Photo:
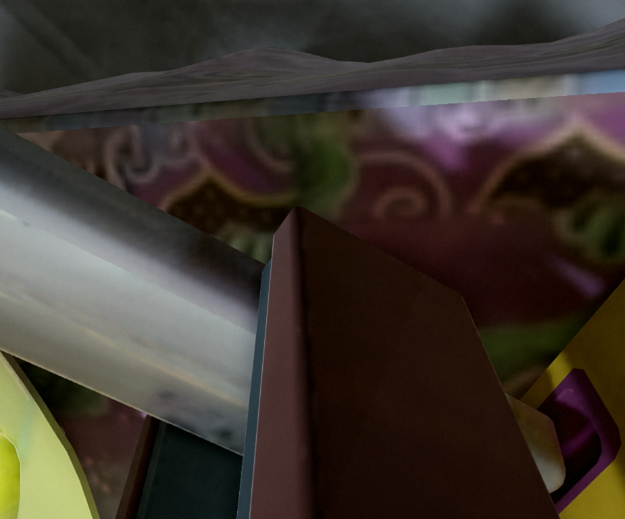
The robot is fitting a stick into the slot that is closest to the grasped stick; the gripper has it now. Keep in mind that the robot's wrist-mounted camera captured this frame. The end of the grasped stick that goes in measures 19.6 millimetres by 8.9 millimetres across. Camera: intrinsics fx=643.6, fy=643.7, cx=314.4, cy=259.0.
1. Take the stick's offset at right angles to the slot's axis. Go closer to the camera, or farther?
Closer.
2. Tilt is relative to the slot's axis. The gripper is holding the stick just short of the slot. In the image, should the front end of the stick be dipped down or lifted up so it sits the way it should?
up
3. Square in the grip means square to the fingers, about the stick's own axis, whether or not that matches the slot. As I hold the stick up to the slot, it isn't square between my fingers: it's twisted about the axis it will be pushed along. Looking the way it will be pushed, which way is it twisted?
Clockwise
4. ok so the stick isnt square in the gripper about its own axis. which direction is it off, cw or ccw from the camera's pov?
cw
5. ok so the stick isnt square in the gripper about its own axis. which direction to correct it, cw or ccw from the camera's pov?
ccw
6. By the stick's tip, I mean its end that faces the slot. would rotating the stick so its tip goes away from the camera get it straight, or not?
no
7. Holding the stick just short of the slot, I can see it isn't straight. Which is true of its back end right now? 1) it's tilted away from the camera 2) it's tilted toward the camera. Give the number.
2
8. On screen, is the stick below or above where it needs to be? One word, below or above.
below
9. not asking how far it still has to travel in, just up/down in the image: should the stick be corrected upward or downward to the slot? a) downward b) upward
b
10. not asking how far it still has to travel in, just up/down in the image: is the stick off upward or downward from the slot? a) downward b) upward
a
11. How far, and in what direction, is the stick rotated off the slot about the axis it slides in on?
8.9 degrees clockwise
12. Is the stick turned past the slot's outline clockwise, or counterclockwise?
clockwise
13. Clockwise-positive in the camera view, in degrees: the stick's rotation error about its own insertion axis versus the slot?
8.9°
